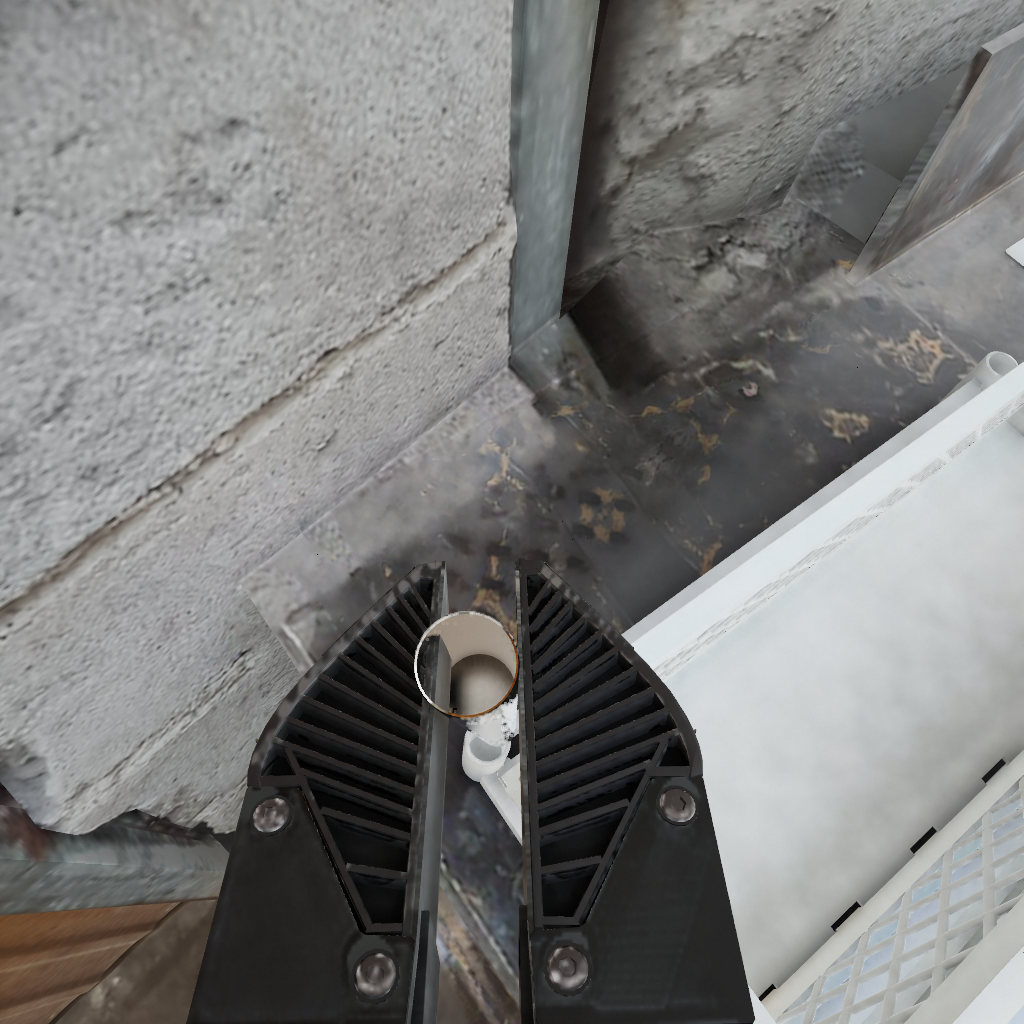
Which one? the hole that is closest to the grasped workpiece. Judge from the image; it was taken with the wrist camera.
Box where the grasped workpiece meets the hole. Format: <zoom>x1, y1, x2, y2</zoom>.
<zoom>460, 690, 560, 790</zoom>
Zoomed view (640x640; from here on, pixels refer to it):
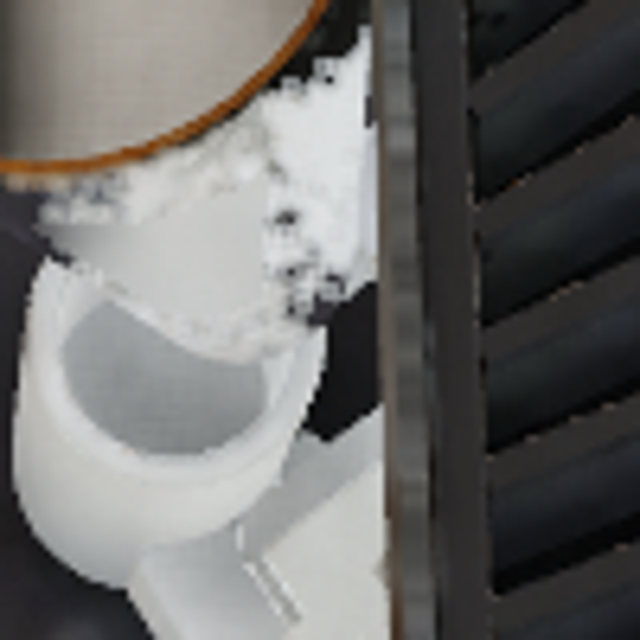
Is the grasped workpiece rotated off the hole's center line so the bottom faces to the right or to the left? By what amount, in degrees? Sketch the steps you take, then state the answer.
Bottom at [240, 242]
50 mm back along its center line: [224, 207]
If it were straight, that would be at [291, 78]
The difference has a component of 65.6 px to the left
At about 17.08 px/mm, that's 65.6 / 17.08 = 3.8 mm
Its top leans asin(3.8 / 50) = 4° that way, so its bottom points to the right
Answer: right, 4 degrees
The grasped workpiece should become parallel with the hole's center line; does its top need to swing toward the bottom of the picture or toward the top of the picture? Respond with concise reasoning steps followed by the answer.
Bottom at [240, 242]
50 mm back along its center line: [224, 207]
If it were straight, that would be at [291, 78]
The difference has a component of 127.8 px toward the bottom of the picture
At about 17.32 px/mm, that's 127.8 / 17.32 = 7.4 mm
Its top leans asin(7.4 / 50) = 9° that way, so its bottom points toward the top of the picture
Answer: up
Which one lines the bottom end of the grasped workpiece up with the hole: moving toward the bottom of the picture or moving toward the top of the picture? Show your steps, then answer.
Bottom at [240, 242], hole at [176, 333]
Gap along the axis ≈ 3.1 mm
Pushed straight in, it lands at [238, 251]
Its miss has a component of 82.9 px toward the top of the picture
Scale that way ≈ 15.04 px/mm
Offset = 82.9 / 15.04 = 5.5 mm
Answer: down
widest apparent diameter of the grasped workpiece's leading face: 239 px
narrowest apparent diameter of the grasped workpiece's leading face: 228 px
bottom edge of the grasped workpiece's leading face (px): [240, 362]
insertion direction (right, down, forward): [-0.08, 0.45, 0.89]
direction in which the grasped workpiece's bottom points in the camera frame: [0.00, 0.31, 0.95]
